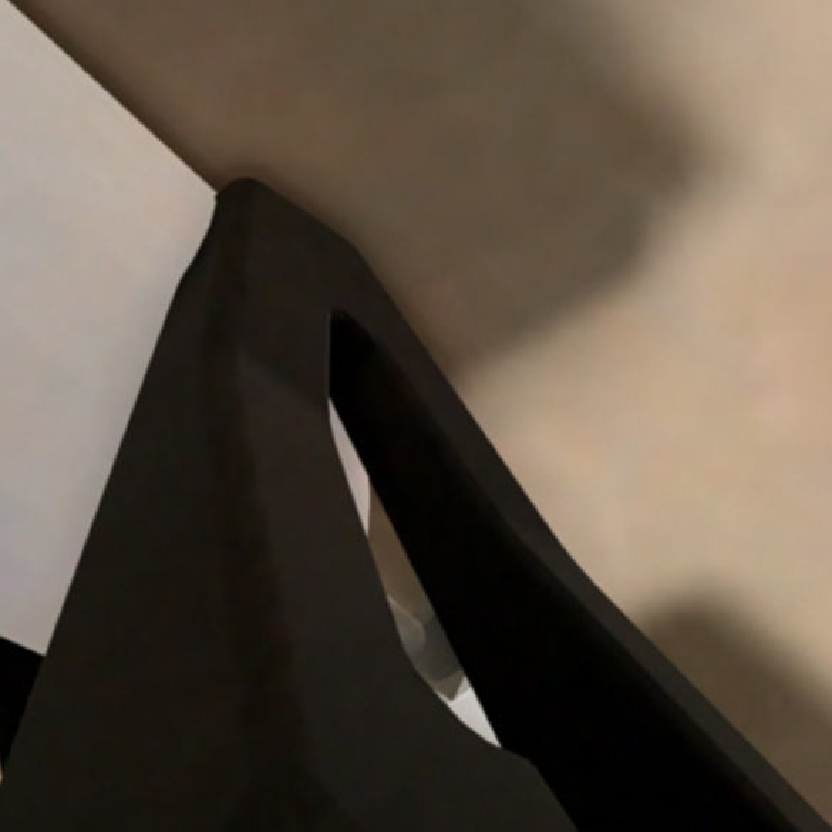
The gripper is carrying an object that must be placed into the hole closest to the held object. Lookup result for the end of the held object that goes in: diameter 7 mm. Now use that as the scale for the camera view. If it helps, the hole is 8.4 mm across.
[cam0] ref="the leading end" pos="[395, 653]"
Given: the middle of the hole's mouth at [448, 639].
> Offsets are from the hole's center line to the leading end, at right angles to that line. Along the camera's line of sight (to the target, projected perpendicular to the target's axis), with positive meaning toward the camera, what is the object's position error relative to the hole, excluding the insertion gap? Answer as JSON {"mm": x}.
{"mm": -4}
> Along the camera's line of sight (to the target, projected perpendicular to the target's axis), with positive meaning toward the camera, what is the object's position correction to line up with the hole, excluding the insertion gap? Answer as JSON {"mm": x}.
{"mm": 4}
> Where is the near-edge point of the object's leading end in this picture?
[412, 669]
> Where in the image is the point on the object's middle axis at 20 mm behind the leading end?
[244, 527]
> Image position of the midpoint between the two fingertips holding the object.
[130, 338]
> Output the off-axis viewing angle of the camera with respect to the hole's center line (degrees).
55
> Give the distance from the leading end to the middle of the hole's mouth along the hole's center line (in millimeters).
1
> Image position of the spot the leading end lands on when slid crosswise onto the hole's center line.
[444, 636]
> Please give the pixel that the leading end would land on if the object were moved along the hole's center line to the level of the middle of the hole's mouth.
[399, 657]
